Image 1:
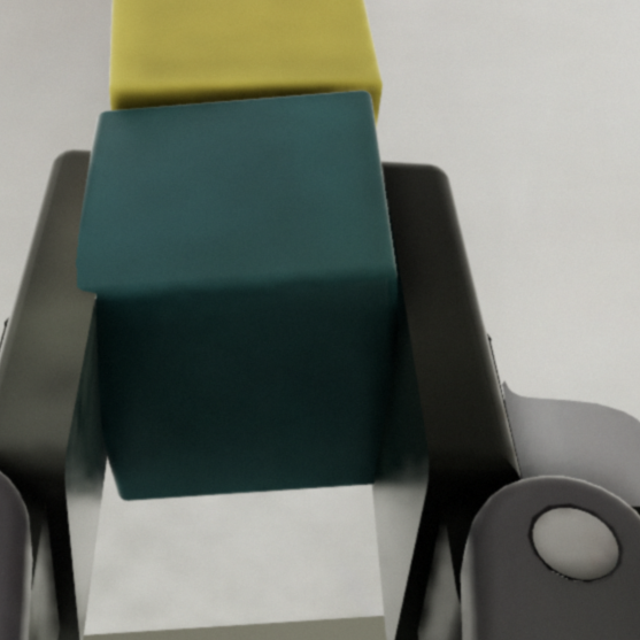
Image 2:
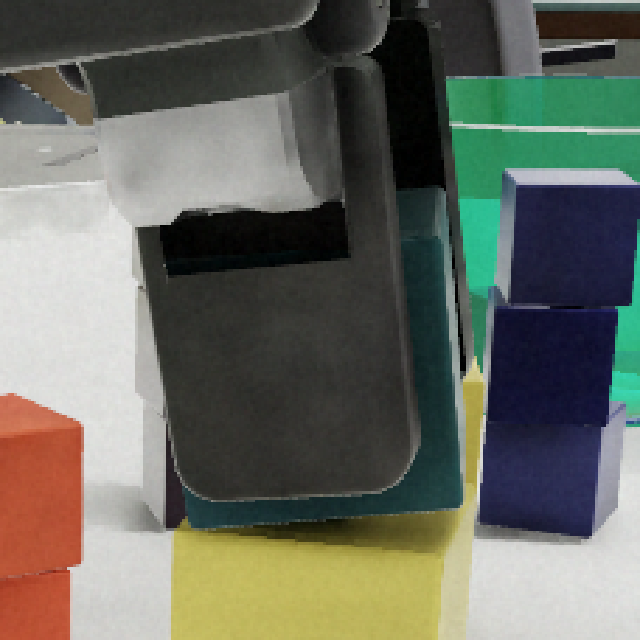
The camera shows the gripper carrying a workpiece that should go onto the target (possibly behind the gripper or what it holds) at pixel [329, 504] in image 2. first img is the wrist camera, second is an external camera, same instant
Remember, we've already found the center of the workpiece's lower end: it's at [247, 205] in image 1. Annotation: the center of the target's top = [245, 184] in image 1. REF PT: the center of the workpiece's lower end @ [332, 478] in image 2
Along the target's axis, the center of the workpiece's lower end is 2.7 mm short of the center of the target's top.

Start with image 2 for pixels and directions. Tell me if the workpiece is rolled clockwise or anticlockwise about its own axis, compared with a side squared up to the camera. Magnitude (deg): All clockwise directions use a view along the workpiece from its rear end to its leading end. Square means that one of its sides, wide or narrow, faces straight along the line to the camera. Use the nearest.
clockwise, 6 degrees
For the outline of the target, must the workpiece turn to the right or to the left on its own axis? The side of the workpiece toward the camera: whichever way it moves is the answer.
left
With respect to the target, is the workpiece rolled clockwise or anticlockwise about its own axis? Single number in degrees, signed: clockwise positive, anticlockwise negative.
-7
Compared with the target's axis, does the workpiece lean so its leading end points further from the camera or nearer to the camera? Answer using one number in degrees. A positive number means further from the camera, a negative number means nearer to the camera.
3
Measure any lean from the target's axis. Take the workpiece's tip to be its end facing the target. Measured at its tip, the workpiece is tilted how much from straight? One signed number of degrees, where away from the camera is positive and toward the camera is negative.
+3°
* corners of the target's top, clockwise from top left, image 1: [106, 87], [386, 82], [360, 264], [123, 272]
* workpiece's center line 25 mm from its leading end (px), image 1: [245, 395]
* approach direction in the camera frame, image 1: [-0.09, -0.73, 0.68]
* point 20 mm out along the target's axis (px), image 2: [338, 304]
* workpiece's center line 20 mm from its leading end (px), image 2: [311, 280]
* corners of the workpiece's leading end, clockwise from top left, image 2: [218, 449], [466, 427], [465, 511], [187, 532]
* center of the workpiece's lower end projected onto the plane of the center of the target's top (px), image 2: [331, 504]
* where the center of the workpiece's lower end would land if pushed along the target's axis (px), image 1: [245, 185]
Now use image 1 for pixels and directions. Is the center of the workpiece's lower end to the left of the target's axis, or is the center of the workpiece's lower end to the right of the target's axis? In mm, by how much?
0 mm
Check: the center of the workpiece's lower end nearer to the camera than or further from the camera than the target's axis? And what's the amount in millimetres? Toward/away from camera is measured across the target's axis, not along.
0 mm
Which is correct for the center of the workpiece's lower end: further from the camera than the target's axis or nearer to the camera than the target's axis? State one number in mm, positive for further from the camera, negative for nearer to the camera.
0
